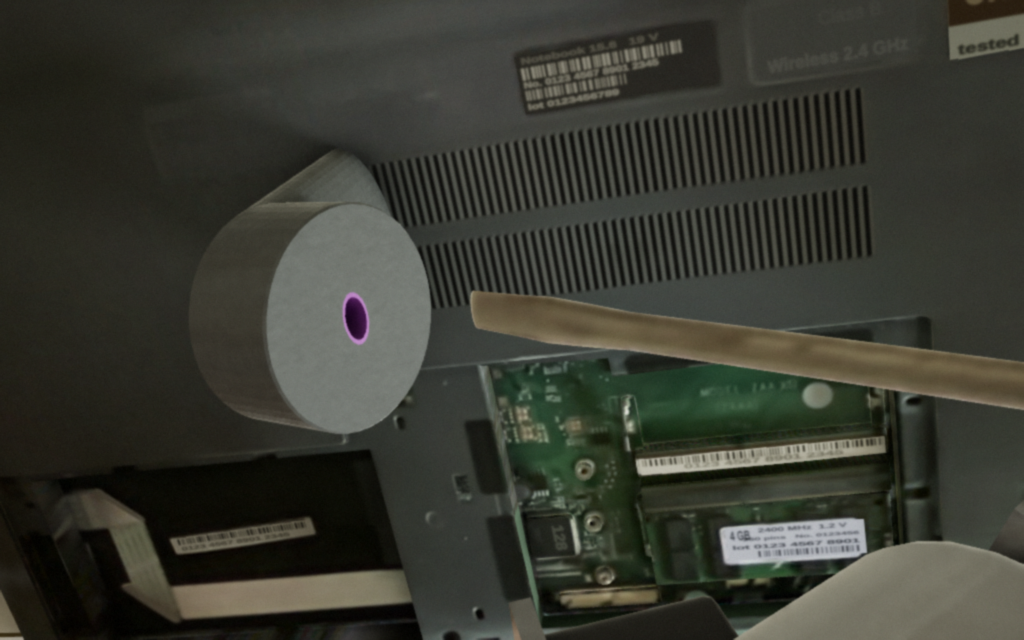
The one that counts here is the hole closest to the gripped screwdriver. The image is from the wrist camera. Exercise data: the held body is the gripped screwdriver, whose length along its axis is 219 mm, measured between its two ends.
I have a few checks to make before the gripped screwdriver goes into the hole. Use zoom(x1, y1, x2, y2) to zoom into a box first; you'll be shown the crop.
zoom(250, 210, 640, 600)
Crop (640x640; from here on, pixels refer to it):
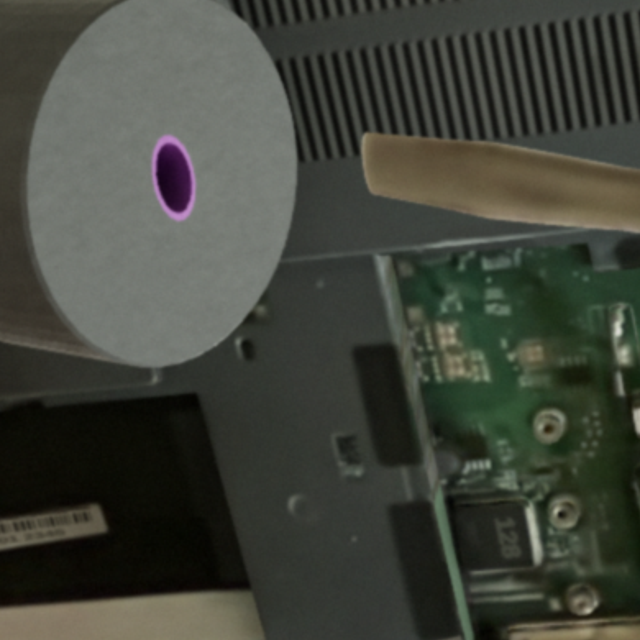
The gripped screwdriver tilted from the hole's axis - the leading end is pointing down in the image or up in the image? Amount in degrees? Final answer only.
3 deg up
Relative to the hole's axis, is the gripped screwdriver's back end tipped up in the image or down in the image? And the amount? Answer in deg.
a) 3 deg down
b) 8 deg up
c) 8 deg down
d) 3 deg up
a
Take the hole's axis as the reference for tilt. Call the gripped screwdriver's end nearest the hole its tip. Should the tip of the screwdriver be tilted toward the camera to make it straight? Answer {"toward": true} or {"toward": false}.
{"toward": false}
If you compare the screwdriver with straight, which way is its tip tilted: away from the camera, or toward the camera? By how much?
Toward the camera, 4 degrees
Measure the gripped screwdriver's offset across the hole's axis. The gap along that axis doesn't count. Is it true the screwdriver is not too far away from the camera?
Yes
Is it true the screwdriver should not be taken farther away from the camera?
No
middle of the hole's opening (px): (174, 178)
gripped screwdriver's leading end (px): (367, 163)
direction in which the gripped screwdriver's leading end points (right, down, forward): [-0.84, -0.11, 0.53]
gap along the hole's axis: 33 mm
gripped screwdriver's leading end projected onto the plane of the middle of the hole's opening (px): (162, 149)
